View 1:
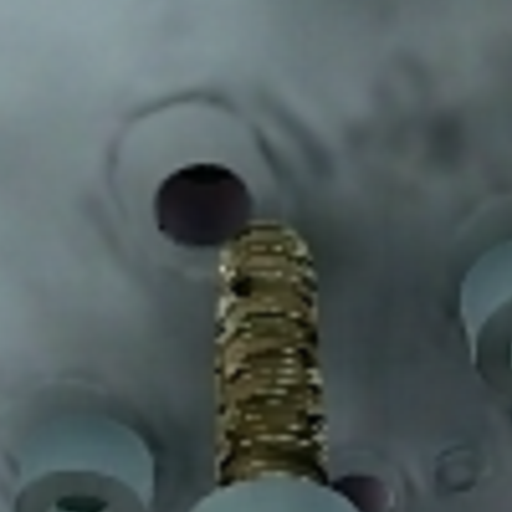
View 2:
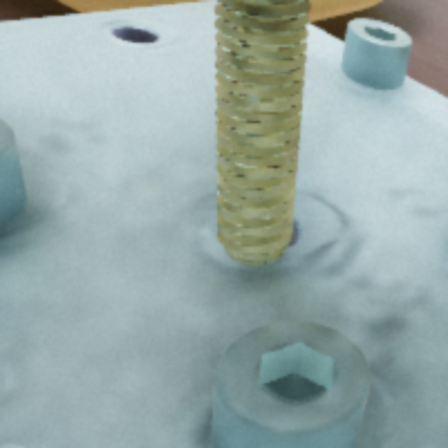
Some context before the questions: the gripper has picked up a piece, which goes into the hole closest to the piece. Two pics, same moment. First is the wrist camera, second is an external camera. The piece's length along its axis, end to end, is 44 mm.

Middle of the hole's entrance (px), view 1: (203, 207)
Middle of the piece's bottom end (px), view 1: (267, 249)
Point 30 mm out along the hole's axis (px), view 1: (198, 423)
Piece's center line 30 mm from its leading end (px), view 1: (274, 486)
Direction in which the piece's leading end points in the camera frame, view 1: [-0.01, -0.40, 0.92]
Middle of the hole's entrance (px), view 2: (265, 228)
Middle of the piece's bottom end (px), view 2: (256, 250)
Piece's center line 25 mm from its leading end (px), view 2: (264, 42)
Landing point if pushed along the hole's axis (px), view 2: (255, 260)
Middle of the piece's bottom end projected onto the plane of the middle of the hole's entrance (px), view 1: (266, 240)

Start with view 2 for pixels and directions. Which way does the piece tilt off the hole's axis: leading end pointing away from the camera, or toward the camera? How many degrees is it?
0°

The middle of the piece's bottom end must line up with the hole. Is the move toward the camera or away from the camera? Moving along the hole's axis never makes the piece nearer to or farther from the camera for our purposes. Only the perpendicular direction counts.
Away

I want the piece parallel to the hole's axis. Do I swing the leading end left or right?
Left

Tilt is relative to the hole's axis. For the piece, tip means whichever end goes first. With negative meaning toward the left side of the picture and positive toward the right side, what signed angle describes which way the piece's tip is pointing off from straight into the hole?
+2°

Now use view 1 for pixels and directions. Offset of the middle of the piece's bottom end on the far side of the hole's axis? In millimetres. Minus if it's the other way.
+3.3

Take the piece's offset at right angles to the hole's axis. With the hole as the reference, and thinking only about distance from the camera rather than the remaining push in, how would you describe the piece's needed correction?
Closer to the camera
